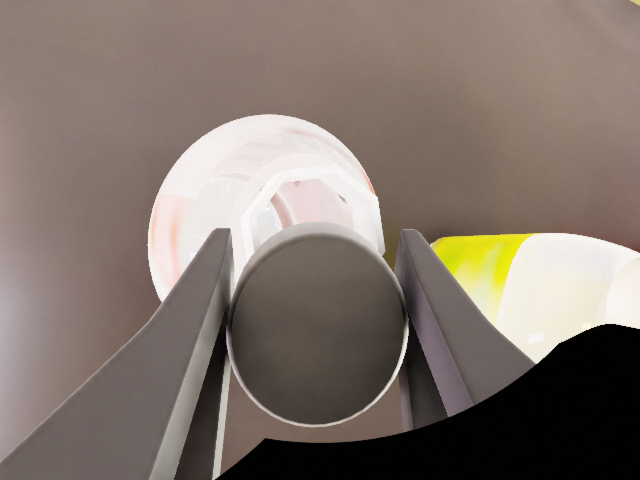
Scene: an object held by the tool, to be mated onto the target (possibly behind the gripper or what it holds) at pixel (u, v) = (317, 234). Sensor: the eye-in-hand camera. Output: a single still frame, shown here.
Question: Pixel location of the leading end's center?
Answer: [315, 311]

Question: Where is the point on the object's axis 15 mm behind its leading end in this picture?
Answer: [318, 333]

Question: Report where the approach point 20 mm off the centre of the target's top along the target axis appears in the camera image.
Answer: [346, 232]

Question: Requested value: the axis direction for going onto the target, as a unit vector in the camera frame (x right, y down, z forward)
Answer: [-0.23, 0.01, 0.97]

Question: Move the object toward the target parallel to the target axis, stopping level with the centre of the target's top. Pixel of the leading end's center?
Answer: [308, 308]

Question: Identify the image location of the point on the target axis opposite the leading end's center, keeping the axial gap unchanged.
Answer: [324, 233]

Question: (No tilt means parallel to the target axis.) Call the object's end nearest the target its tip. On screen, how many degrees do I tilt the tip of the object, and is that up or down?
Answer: 8°, down

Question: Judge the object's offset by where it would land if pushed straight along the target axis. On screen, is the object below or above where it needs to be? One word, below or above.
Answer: below

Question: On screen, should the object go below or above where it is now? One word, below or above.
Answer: above
